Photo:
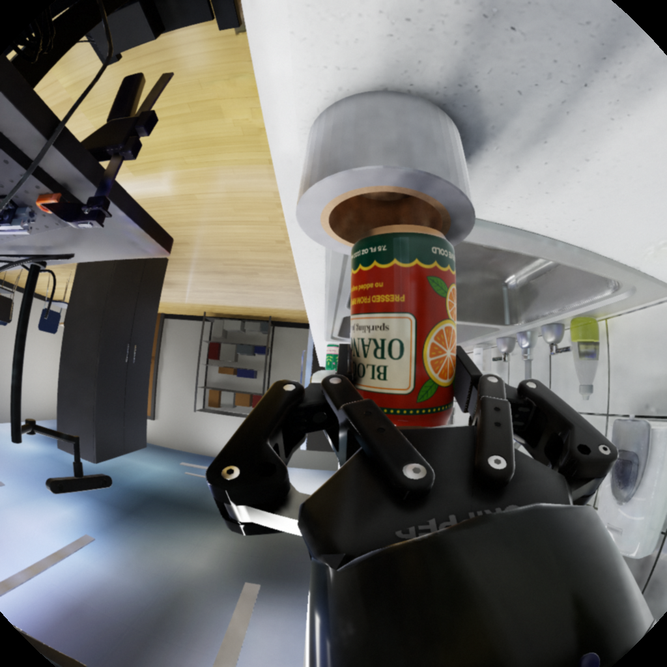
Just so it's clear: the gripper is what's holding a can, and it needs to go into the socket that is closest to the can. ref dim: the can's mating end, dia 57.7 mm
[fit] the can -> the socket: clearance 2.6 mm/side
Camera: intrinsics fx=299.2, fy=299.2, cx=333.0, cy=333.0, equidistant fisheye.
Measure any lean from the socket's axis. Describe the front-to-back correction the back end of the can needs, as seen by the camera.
Leaning toward the camera

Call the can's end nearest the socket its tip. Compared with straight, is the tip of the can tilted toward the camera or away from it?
The tip is tilted 10° toward the camera.

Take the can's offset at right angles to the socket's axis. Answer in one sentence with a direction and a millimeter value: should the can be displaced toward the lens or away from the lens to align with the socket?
It should be displaced 5.7 mm toward the lens.

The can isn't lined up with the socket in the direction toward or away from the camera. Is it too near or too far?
Too far

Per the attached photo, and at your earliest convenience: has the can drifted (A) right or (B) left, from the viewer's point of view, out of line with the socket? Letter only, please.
A

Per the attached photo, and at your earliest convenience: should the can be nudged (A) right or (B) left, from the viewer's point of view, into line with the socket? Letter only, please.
B

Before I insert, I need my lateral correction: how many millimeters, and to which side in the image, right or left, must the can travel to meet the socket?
9.3 mm, left
